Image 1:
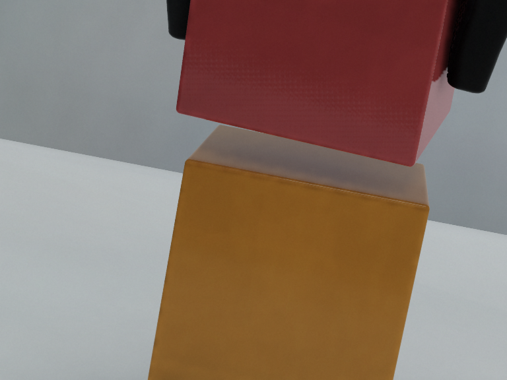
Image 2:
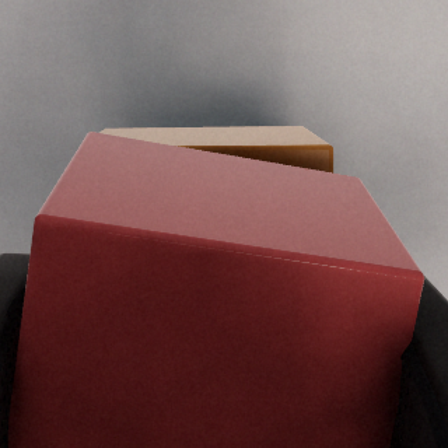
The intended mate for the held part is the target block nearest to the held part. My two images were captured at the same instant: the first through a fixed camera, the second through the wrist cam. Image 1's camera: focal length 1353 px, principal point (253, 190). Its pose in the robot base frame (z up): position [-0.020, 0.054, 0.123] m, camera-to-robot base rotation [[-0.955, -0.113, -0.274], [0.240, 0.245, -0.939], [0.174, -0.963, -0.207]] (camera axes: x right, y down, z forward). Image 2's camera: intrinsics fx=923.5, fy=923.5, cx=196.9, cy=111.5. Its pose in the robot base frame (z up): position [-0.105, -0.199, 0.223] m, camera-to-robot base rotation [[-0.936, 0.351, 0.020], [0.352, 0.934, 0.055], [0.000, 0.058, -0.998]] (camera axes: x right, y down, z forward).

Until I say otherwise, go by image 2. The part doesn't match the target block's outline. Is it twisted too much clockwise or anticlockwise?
clockwise
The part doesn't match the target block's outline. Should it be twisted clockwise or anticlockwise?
anticlockwise
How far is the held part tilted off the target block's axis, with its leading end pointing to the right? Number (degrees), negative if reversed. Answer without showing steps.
0
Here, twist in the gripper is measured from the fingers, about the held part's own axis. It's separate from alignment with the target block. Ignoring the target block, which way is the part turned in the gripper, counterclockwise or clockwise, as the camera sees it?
It's turned clockwise in the gripper.
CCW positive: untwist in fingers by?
+8°
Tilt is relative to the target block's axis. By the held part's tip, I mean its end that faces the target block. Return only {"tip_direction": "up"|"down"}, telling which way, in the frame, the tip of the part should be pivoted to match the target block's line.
{"tip_direction": "down"}
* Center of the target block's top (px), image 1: (314, 161)
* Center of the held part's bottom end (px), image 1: (321, 113)
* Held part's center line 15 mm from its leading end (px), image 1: (335, 29)
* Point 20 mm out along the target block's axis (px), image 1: (335, 48)
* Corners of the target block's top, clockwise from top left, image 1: (216, 123), (426, 163), (431, 207), (183, 158)
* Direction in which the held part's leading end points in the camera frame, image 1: [-0.15, 0.93, 0.33]
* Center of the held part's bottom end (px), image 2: (203, 283)
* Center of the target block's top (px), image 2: (206, 273)
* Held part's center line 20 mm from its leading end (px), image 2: (203, 341)
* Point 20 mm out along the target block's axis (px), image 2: (207, 307)
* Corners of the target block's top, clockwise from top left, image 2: (74, 145), (336, 143), (335, 398), (78, 400)
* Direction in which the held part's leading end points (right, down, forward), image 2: [0.01, -0.18, 0.98]
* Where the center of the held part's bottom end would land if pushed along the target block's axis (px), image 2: (203, 270)
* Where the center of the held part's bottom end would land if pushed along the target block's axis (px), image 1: (312, 160)
